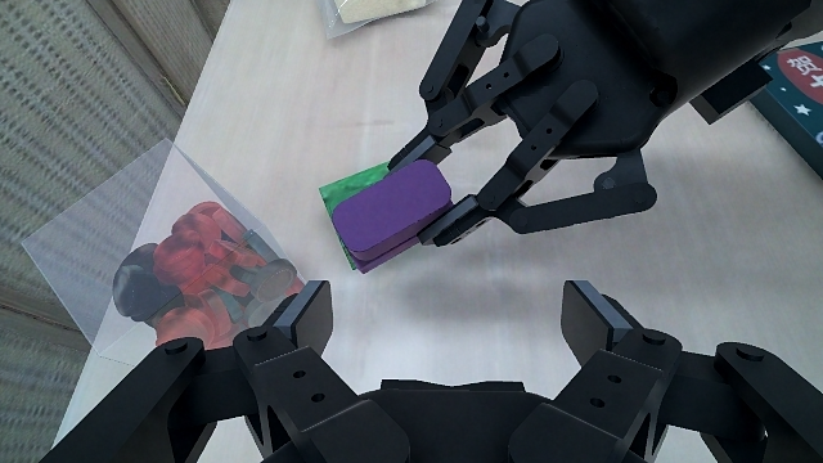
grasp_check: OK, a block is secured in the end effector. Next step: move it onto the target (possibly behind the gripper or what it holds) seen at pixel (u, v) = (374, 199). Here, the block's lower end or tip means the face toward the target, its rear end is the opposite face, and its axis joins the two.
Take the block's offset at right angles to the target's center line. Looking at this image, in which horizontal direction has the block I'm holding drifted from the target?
To the right.

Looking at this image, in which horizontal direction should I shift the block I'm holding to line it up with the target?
To the left.

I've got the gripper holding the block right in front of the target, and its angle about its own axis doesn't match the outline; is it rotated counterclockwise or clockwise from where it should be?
It's rotated 5° counterclockwise from where it should be.

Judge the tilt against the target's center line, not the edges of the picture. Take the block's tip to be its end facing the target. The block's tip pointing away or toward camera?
away

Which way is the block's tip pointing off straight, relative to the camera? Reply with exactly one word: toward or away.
away

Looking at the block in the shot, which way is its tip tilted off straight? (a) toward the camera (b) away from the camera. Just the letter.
b

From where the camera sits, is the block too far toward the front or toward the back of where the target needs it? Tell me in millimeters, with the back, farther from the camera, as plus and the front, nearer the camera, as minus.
-31 mm

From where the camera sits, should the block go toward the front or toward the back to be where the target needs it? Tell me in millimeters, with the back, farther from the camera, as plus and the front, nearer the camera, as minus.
+31 mm

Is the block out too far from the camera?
No
